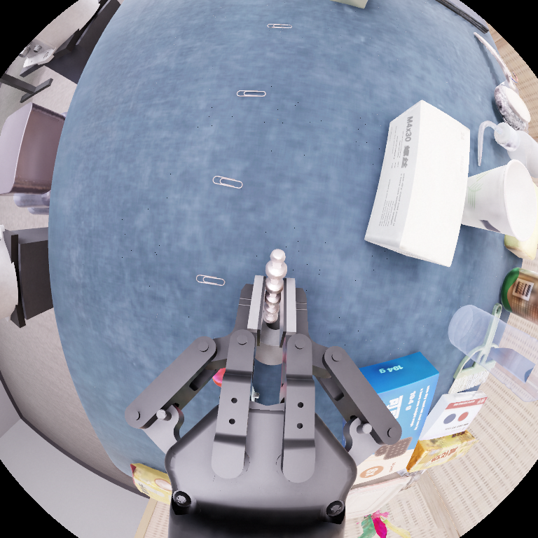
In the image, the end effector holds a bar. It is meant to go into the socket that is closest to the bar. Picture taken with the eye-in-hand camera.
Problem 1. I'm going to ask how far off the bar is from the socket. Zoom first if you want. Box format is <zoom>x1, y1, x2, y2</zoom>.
<zoom>220, 260, 320, 360</zoom>
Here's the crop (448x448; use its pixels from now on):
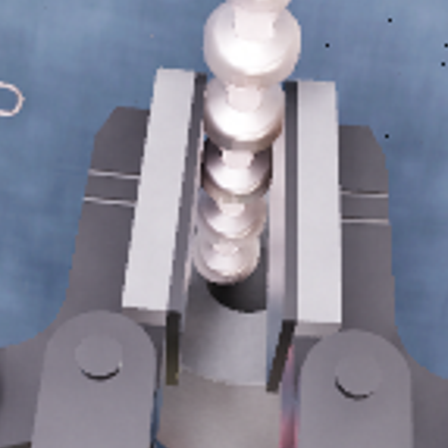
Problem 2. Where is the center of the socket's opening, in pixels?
(246, 278)
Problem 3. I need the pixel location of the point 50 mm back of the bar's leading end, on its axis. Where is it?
(243, 108)
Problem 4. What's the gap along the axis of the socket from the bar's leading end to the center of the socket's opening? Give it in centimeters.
0.42 cm
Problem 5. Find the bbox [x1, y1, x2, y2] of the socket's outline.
[205, 244, 287, 312]
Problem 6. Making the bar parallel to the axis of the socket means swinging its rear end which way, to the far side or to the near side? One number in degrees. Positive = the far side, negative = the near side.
12
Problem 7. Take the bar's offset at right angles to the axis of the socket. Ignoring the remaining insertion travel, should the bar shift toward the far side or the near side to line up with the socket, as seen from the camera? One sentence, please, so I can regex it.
It should shift toward the near side.
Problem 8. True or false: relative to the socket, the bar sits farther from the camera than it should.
True
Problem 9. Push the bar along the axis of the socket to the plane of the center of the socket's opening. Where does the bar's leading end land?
(223, 268)
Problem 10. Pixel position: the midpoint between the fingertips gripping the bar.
(239, 156)
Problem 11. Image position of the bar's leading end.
(225, 254)
